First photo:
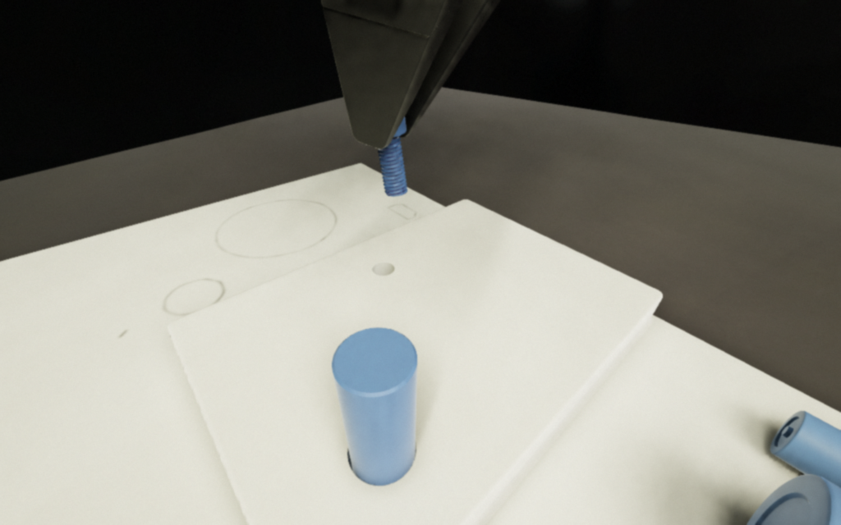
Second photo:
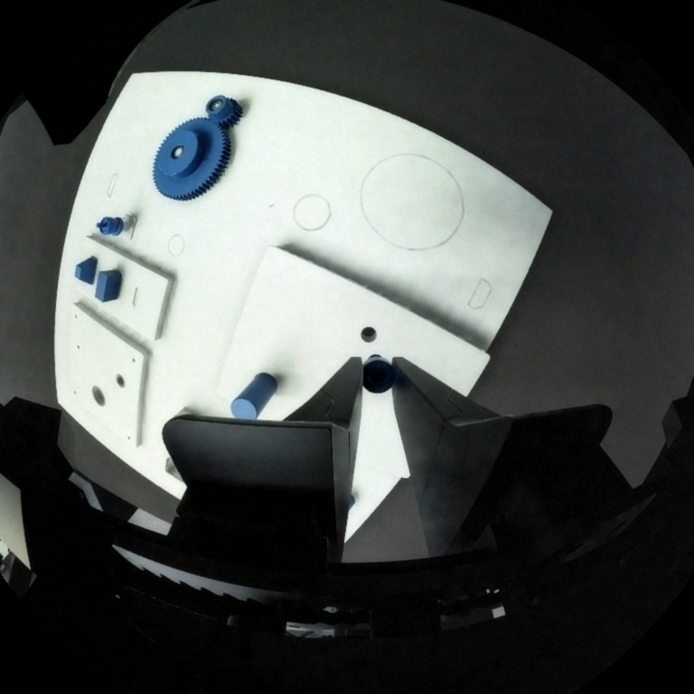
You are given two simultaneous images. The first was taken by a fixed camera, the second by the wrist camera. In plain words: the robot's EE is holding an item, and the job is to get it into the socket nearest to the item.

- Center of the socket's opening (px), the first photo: [383, 268]
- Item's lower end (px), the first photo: [396, 192]
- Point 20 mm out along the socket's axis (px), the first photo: [381, 226]
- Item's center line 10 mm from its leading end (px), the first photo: [392, 164]
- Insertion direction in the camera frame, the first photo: [-0.02, 0.80, 0.60]
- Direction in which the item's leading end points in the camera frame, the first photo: [0.11, 0.83, 0.55]
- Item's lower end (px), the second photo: [375, 362]
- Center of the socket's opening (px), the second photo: [368, 334]
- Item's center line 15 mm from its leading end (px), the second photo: [376, 369]
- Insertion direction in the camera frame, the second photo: [0.07, -0.27, 0.96]
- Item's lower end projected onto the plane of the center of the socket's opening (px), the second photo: [373, 343]
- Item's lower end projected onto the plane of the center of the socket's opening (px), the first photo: [397, 267]
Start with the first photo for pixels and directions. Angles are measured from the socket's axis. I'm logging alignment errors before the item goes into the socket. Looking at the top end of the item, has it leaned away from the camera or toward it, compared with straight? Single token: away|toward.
away
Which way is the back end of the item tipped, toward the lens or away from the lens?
Away from the lens
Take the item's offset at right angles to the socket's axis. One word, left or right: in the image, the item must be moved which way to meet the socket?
left
